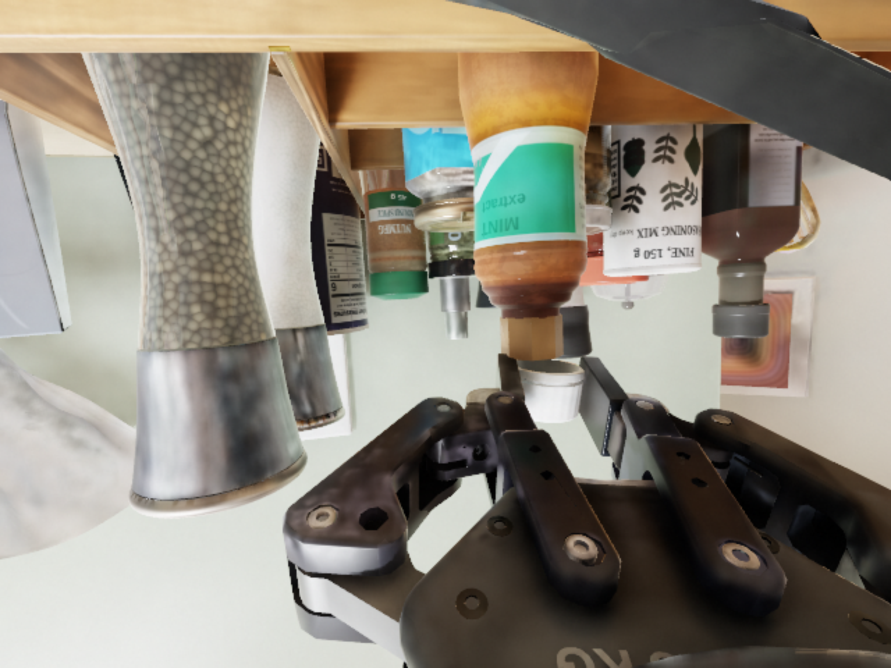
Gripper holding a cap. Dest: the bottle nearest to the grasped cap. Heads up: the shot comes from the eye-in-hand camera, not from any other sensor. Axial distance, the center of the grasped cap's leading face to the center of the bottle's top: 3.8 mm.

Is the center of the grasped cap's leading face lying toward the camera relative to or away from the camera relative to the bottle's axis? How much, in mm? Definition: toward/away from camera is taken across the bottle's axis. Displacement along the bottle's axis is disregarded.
Can't tell exactly from this view: somewhere between 7.0 mm toward and 8.0 mm away. I'd look again from closer, or from another side.
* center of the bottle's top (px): [531, 355]
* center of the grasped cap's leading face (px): [546, 365]
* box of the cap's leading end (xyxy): [508, 357, 585, 374]
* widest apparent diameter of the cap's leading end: 77 px
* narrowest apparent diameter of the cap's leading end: 16 px
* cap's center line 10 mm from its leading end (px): [544, 389]
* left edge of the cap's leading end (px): [508, 362]
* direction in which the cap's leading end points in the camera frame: [0.04, -0.99, -0.15]
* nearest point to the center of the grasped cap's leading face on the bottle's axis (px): [532, 364]
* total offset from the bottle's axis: 6.0 mm
